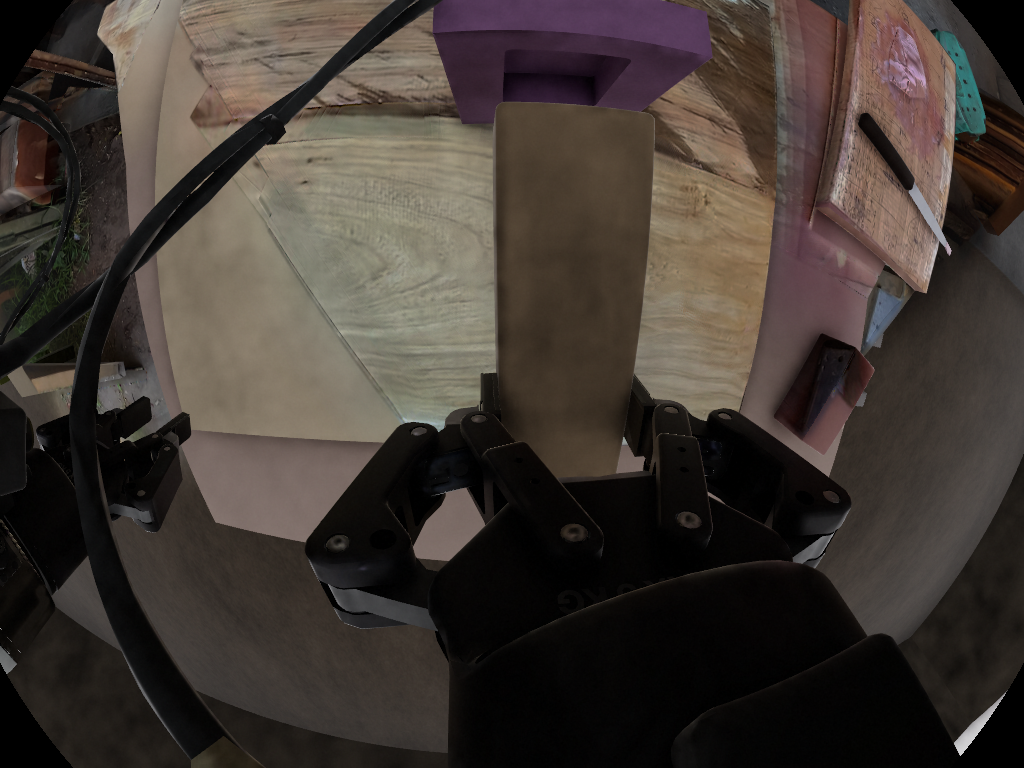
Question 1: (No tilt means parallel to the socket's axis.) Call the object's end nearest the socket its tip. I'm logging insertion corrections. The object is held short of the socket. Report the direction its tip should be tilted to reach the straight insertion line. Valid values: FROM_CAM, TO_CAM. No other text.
FROM_CAM

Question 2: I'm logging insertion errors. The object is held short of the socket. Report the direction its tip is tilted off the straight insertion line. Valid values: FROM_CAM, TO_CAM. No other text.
TO_CAM

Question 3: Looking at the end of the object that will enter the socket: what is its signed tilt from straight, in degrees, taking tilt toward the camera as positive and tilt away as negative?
7°

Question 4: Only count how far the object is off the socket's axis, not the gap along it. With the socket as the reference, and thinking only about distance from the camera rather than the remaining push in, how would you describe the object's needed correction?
Further from the camera

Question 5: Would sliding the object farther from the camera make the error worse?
No
